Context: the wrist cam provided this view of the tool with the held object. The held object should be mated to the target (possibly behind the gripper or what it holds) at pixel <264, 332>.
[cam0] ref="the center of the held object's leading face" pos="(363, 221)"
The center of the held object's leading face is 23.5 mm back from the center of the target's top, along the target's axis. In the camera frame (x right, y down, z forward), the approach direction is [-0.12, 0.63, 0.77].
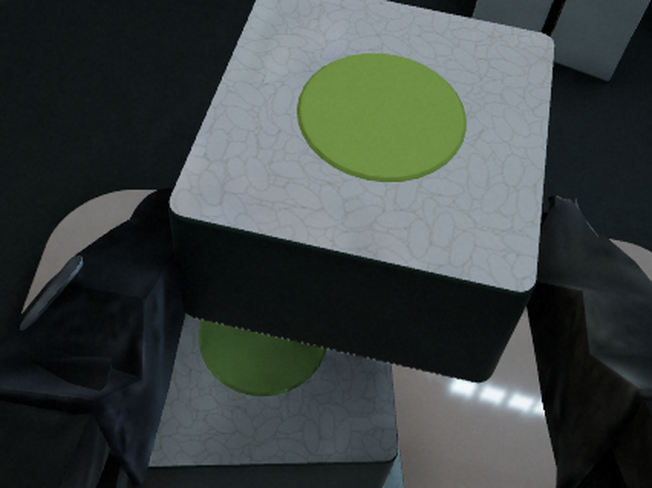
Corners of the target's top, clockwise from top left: (145, 220), (382, 223), (402, 462), (116, 468)
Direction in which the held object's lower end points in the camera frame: [-0.09, 0.65, 0.76]
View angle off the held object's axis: 34°
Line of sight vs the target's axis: 25°
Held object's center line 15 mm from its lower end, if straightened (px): (379, 150)
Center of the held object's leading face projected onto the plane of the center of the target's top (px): (345, 306)

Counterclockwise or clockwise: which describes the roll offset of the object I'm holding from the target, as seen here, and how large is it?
Clockwise, 15°.

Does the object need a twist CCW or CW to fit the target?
It needs a 15° twist CCW.

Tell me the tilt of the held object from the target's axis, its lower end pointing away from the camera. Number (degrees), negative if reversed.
-1

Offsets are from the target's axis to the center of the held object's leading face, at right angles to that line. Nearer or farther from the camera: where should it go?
nearer

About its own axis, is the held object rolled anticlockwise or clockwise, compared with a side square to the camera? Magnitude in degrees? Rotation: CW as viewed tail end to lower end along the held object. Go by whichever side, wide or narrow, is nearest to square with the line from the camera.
3° clockwise

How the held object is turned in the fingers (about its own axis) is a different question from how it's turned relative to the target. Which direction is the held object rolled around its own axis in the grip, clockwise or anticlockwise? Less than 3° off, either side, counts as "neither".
Clockwise
